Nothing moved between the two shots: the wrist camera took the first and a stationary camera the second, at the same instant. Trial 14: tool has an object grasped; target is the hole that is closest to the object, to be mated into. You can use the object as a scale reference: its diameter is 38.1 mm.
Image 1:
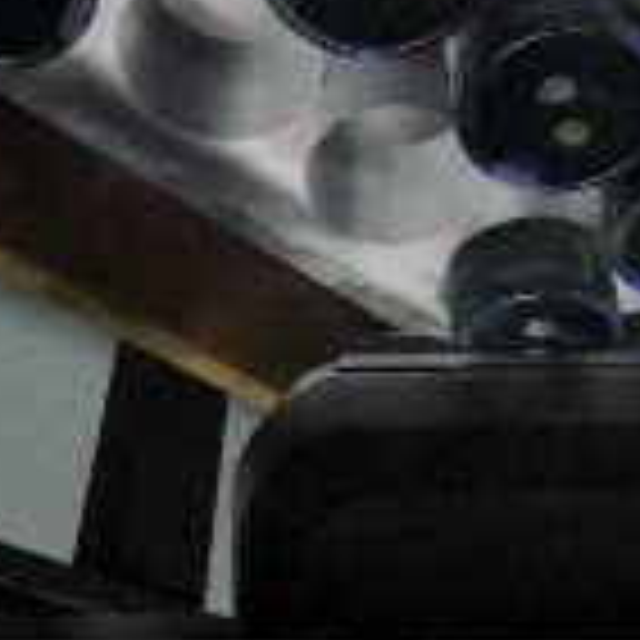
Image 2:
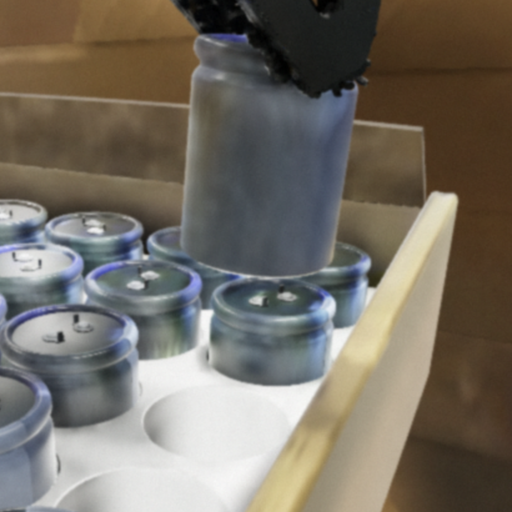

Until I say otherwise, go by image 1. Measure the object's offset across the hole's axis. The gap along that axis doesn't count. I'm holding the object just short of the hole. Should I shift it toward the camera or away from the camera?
I should shift it toward the camera.
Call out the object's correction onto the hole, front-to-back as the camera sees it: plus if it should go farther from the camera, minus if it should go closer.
-9.8 mm
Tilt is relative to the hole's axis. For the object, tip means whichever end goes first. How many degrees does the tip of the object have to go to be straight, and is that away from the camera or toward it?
4°, away from the camera
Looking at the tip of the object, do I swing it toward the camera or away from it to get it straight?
Away
